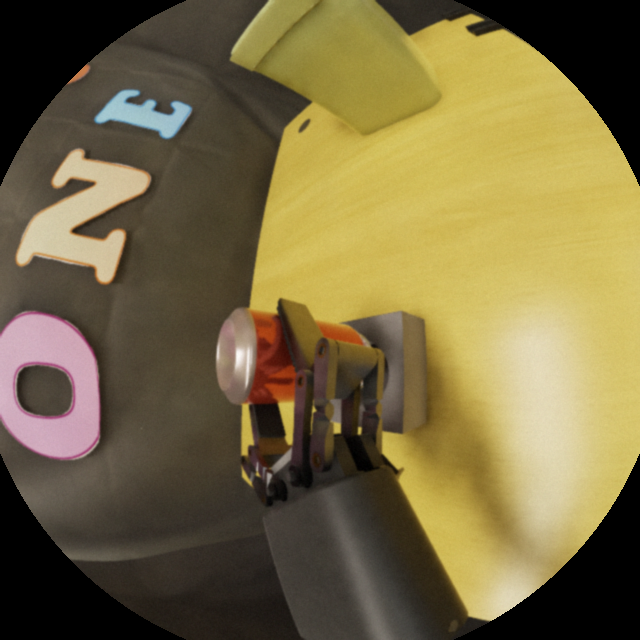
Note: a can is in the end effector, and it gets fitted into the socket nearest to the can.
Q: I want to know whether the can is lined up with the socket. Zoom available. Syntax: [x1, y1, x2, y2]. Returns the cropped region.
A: [190, 180, 470, 460]
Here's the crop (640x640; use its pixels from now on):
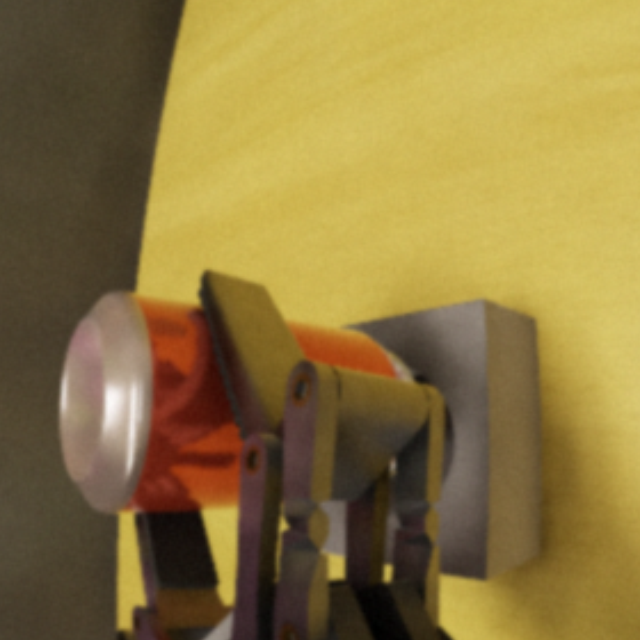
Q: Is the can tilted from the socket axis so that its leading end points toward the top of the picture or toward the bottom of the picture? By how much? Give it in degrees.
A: 0°
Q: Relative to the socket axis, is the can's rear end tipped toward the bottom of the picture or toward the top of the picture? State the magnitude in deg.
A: 0°
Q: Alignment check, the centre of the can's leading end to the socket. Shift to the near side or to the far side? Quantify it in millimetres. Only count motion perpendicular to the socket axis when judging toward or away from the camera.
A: far side, 10 mm
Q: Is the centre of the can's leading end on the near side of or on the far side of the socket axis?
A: near side
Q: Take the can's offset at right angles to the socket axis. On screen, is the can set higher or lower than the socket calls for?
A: higher
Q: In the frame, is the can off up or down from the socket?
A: up
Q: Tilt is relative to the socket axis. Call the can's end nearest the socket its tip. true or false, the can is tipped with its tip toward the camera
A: true
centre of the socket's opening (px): x=389, y=442
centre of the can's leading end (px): x=369, y=414
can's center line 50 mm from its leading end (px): x=265, y=411
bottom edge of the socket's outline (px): x=387, y=517
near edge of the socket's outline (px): x=454, y=443
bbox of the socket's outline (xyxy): [335, 367, 454, 517]
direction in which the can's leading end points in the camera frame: [0.79, 0.14, 0.60]
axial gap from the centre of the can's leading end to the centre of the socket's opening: 26 mm
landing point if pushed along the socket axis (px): x=407, y=416
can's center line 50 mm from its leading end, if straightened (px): x=271, y=409
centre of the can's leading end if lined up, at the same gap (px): x=350, y=442
